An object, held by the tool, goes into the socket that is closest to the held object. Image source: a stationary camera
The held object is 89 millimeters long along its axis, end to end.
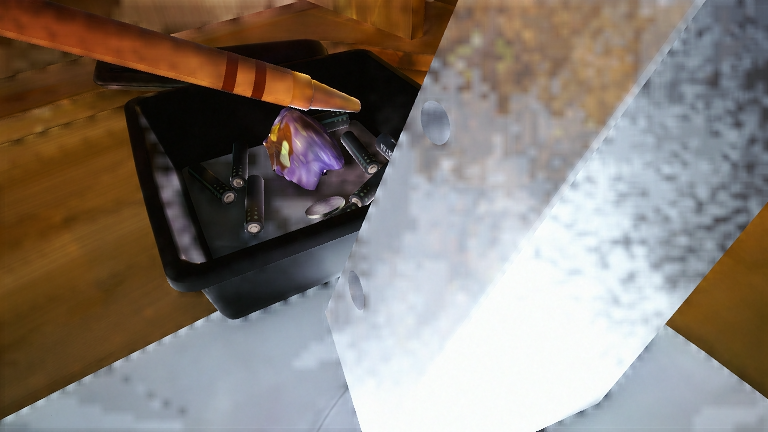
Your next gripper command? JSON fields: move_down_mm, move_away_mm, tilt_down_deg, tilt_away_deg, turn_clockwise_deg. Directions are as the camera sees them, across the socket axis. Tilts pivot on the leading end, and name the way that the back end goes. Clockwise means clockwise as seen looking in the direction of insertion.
{"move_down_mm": 0.2, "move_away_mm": 0.6, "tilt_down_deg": 3, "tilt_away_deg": -5, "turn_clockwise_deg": 0}
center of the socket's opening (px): (434, 122)
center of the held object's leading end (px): (358, 106)
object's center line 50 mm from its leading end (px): (63, 27)
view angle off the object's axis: 71.1°
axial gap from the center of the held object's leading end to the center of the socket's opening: 19.7 mm
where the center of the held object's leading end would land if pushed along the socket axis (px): (436, 121)
